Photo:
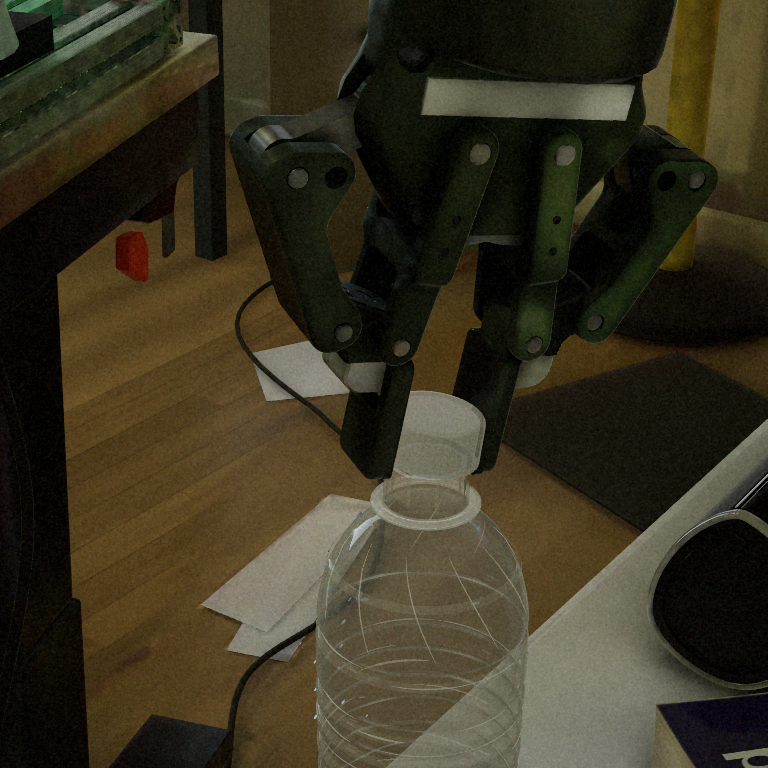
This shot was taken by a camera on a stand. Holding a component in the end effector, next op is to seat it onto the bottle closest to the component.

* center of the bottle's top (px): (427, 460)
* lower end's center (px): (428, 454)
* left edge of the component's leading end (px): (377, 446)
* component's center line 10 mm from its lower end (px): (434, 423)
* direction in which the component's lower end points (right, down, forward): [-0.15, 0.89, 0.42]
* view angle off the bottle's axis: 62 degrees
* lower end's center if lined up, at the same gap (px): (427, 449)
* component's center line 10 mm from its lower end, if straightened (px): (429, 422)
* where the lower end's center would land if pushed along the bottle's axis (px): (428, 465)
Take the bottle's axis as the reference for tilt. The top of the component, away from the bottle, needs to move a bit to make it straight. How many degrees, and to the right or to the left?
8° to the left
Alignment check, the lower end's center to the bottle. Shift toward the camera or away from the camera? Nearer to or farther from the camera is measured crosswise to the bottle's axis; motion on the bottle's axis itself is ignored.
away
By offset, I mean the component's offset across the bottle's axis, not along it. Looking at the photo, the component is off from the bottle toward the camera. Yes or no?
Yes
